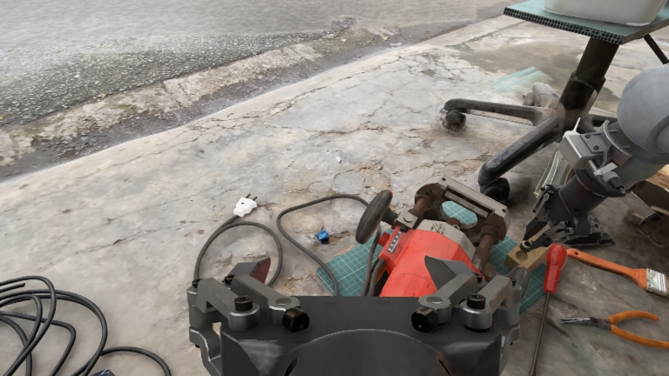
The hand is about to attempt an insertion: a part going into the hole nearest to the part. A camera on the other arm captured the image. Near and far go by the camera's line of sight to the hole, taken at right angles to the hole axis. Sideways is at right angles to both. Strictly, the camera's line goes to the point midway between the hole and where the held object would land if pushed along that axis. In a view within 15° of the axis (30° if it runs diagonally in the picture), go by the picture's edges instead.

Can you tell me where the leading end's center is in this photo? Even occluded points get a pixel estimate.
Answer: [525, 247]

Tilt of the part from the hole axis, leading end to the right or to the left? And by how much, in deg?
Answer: Unclear from this view: probably between 31° left and 1° left. A closer look or another angle would help.

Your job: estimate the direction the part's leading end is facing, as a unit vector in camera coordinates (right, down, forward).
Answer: [0.10, 0.62, 0.78]

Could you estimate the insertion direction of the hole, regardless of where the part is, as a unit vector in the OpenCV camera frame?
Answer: [0.30, 0.56, 0.77]

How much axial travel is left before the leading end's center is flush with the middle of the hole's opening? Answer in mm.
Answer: Can't tell exactly at this size: probably 0 to 69 mm. A closer look would help.

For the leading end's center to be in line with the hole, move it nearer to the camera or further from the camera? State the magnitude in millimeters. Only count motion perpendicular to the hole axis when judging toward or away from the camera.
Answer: nearer, 1.7 mm

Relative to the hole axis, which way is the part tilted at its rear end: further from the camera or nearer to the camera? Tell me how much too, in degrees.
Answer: Hard to tell from this view: probably between 1° further and 37° further. A closer look or another angle would help.

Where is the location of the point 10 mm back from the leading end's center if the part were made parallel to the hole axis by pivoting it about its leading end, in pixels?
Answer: [525, 245]

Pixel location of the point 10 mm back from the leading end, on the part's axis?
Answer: [527, 244]

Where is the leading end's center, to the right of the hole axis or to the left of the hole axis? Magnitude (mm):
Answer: right, 2.4 mm

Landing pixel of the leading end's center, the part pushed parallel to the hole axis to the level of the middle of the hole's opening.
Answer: [523, 255]
